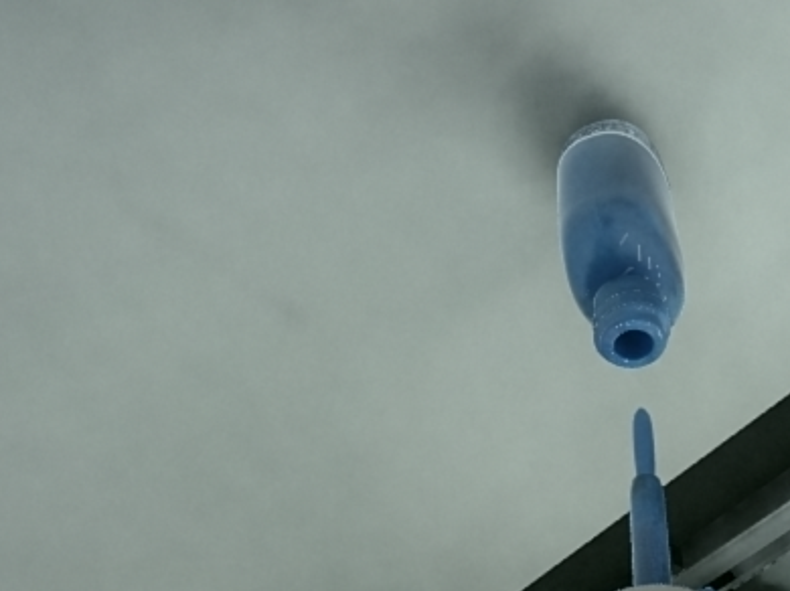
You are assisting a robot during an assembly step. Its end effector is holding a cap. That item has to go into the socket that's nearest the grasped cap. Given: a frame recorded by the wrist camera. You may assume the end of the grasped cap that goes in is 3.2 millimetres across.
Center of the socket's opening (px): [633, 345]
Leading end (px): [641, 410]
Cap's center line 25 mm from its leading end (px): [650, 555]
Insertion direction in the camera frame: [-0.03, -0.58, 0.81]
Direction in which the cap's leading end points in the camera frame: [0.01, -0.60, 0.80]
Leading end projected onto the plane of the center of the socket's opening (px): [635, 364]

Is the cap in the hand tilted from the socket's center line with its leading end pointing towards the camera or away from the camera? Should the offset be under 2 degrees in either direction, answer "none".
none

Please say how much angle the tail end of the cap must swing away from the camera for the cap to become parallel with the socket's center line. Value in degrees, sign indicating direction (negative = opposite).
-0.6

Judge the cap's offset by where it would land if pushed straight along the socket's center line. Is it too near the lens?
No

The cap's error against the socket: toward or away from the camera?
Away
